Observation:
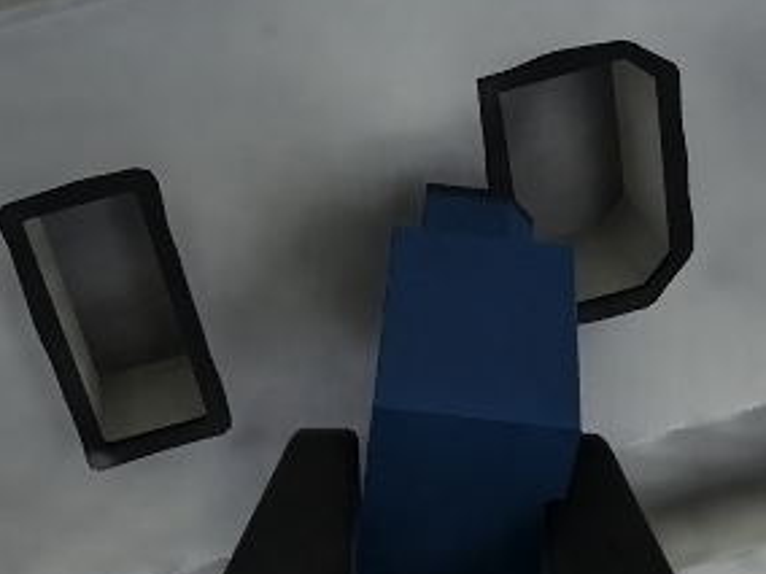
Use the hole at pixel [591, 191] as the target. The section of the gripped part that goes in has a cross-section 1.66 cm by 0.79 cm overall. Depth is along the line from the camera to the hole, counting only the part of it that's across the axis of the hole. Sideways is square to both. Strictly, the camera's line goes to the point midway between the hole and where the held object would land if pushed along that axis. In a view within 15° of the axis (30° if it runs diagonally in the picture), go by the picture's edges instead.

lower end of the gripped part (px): (467, 281)
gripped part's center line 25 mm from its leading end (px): (455, 523)
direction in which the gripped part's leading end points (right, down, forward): [0.09, -0.68, 0.72]
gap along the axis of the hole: 0.3 cm
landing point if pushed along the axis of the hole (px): (456, 262)
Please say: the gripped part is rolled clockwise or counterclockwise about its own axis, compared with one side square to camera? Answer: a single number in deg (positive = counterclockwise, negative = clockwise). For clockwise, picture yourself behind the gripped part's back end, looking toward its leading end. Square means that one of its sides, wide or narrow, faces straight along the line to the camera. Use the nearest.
-5
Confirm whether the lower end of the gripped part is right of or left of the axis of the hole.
left
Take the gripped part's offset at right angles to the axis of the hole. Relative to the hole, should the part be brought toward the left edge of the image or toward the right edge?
It should be brought toward the right edge.
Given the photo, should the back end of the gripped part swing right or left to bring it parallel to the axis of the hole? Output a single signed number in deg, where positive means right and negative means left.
+18
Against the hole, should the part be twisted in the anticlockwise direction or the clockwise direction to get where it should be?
anticlockwise
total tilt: 18 deg
